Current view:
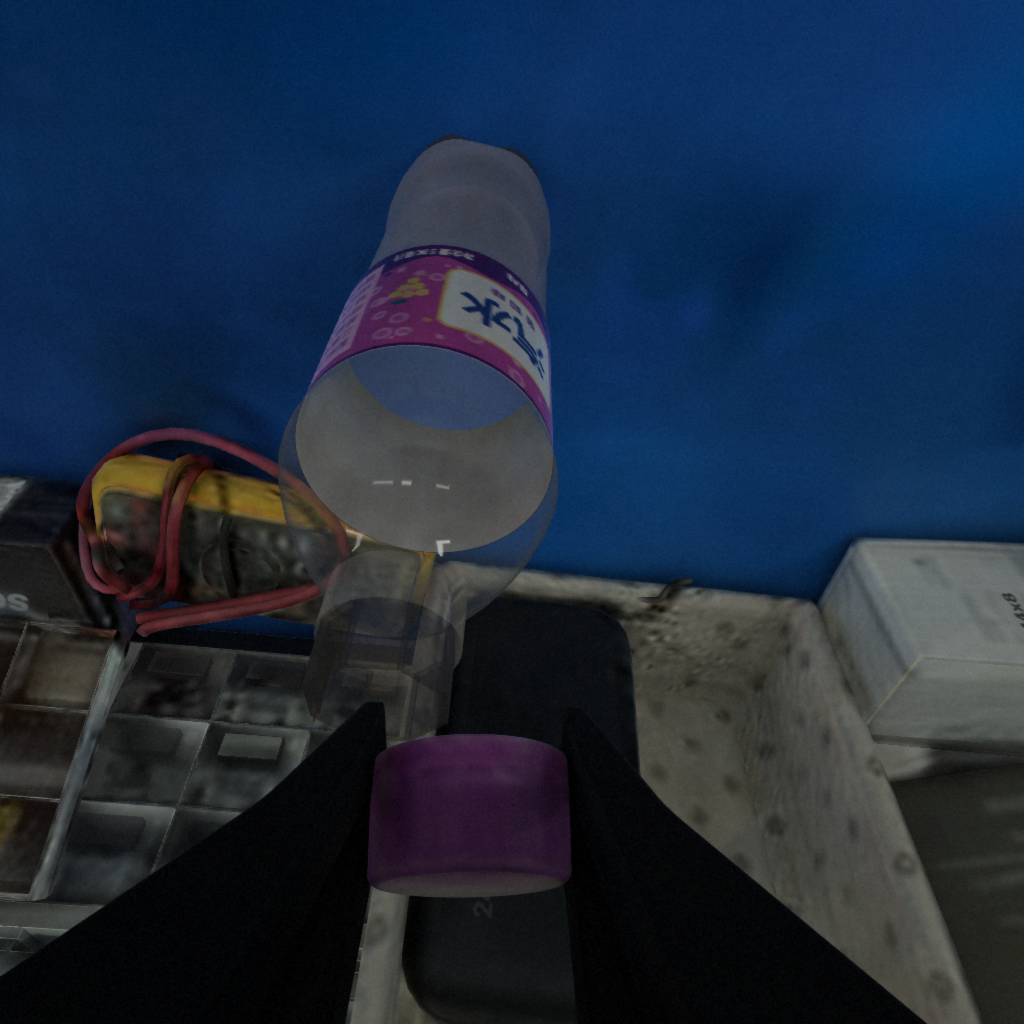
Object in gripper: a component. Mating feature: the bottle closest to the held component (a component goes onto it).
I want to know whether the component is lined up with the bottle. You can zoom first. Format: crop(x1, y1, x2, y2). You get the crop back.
crop(170, 424, 770, 1024)
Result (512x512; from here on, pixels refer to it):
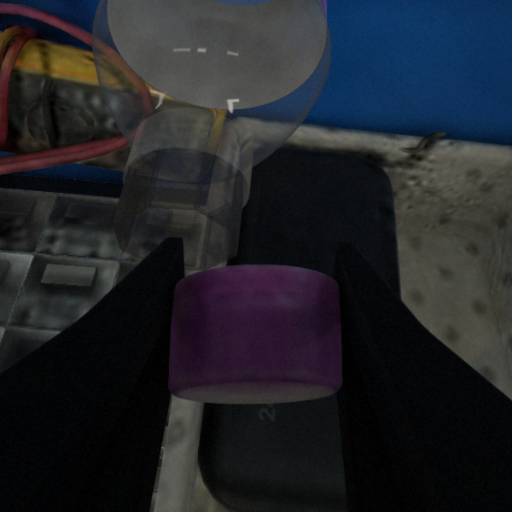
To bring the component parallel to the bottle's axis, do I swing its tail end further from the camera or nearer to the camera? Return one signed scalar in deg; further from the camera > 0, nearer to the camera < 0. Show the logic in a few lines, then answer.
If it were straight, the component would be seen about 63° from end-on
It's seen about 75° from end-on
Its tail end leans 75 - 63 = 12° further from the camera, so its leading end points nearer to the camera
Final answer: -12
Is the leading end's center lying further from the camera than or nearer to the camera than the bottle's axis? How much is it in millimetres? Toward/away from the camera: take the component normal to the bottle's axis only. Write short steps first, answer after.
Leading end at [257, 289], bottle at [176, 239]
Gap along the axis ≈ 8.3 mm
Pushed straight on, it lands at [260, 248]
Its miss has a component of 0.4 px further from the camera
Scale that way ≈ 2.74 px/mm
Offset = 0.4 / 2.74 = 0.1 mm
Final answer: further, 0.1 mm
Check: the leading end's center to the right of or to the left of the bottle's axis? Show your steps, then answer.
Leading end at [257, 289], bottle at [176, 239]
Gap along the axis ≈ 8.3 mm
Pushed straight on, it lands at [260, 248]
Its miss has a component of 84.1 px to the right
Scale that way ≈ 5.21 px/mm
Offset = 84.1 / 5.21 = 16.1 mm
Final answer: right
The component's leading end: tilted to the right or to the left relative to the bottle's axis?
left
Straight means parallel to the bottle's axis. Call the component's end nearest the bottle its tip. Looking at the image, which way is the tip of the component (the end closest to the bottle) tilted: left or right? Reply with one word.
left
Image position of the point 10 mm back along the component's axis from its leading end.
[256, 348]
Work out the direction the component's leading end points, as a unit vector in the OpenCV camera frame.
[-0.02, -0.81, 0.58]
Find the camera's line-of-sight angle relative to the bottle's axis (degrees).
60 deg
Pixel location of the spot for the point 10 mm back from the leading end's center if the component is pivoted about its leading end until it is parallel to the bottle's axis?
[252, 345]
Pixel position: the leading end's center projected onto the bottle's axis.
[168, 280]
